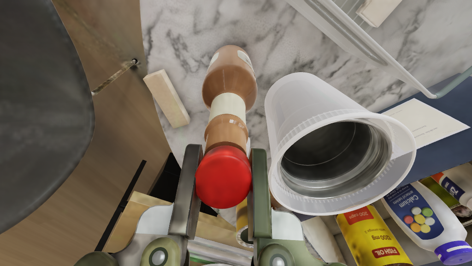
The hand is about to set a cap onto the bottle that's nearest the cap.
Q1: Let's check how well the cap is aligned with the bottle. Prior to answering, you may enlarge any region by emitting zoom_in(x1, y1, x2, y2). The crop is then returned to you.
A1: zoom_in(170, 100, 280, 210)
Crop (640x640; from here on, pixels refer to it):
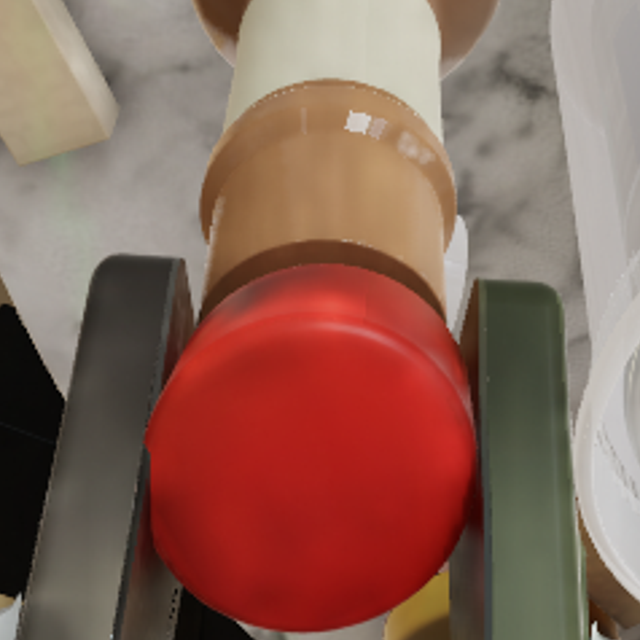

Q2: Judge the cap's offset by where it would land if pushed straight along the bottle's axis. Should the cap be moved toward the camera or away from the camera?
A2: away from the camera

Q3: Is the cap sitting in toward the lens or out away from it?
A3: in

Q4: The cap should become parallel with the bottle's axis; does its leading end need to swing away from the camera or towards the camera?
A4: towards

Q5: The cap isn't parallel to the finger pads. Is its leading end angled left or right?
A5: left

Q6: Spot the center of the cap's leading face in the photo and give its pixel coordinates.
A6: (320, 411)

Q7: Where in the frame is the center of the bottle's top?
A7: (322, 341)

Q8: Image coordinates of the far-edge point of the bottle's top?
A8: (320, 430)

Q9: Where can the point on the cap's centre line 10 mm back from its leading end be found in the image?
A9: (317, 472)

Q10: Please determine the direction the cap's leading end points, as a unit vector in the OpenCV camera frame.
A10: [-0.03, -0.26, 0.97]

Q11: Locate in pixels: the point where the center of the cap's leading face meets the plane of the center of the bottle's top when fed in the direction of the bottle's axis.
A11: (322, 326)
